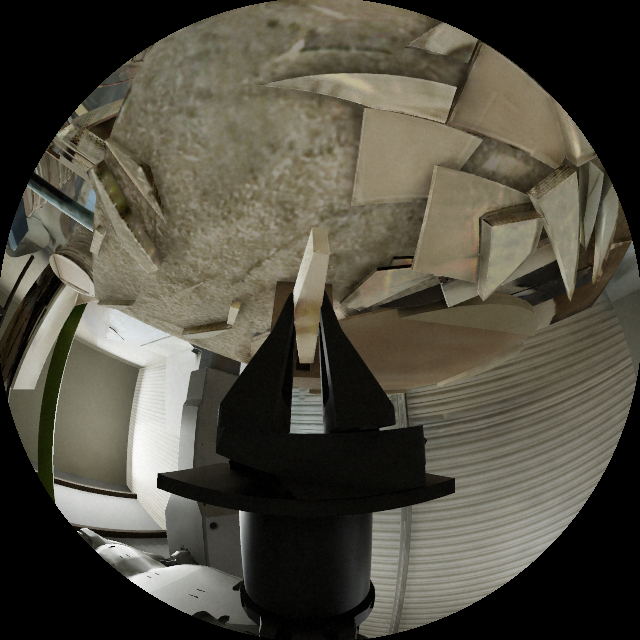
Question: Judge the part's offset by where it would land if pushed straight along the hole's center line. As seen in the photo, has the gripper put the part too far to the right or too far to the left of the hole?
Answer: It has put it too far to the right.
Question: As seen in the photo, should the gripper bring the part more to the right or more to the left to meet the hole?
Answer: It should bring it more to the left.
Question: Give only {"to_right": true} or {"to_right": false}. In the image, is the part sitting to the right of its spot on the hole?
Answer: {"to_right": true}
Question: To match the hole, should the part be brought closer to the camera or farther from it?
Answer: Closer
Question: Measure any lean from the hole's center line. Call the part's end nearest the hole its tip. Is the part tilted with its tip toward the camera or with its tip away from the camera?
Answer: It's tilted 2° with its tip toward the camera.
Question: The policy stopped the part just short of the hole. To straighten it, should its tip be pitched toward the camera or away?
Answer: Its tip should be pitched away from the camera.
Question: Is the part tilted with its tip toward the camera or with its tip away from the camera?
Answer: It's tilted 2° with its tip toward the camera.
